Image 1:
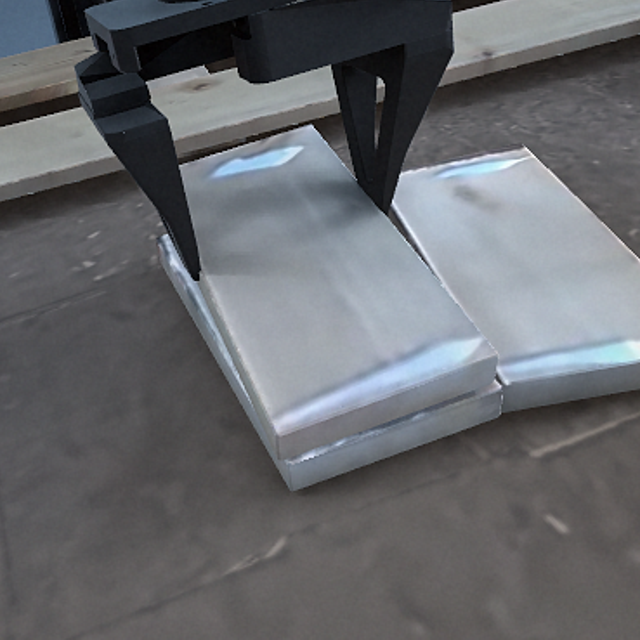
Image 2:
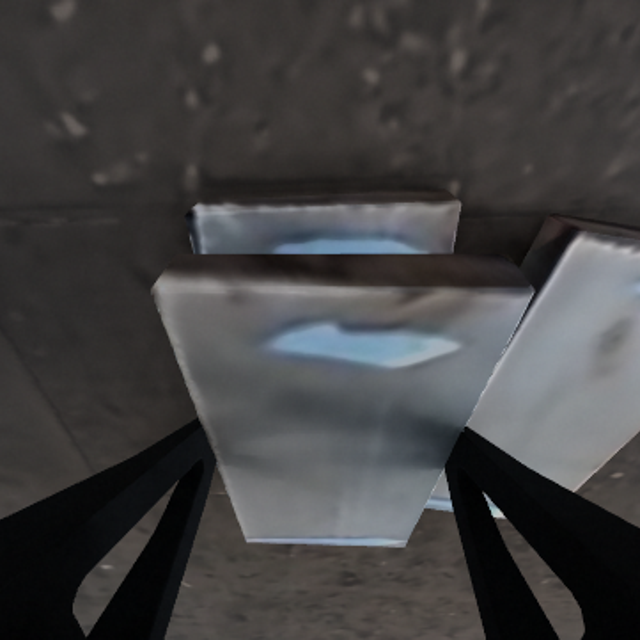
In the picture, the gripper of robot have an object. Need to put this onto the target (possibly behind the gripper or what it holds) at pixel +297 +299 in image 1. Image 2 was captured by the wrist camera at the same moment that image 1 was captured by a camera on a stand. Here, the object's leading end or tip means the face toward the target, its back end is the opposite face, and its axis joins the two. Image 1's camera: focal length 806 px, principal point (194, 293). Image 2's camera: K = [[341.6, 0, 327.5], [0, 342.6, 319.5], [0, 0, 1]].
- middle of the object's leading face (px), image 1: (298, 276)
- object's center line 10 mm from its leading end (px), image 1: (297, 258)
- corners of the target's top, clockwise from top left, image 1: (150, 237), (302, 187), (504, 386), (290, 470)
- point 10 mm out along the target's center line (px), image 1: (295, 279)
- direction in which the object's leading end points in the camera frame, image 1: [0.13, 0.71, 0.69]
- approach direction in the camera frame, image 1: [0.16, 0.79, 0.60]
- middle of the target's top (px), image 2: (327, 404)
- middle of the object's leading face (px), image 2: (329, 432)
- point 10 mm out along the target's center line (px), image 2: (327, 425)
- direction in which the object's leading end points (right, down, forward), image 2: [0.03, -0.65, 0.76]
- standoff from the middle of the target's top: 12 mm
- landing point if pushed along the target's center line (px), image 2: (329, 407)
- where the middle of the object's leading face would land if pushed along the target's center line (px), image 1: (301, 301)
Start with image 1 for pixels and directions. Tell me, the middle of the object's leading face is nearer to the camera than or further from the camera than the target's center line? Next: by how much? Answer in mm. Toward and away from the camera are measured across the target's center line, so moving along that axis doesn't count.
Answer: 1 mm nearer
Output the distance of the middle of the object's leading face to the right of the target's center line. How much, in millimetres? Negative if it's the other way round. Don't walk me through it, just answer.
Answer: 1
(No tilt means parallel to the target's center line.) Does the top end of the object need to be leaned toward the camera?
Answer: No
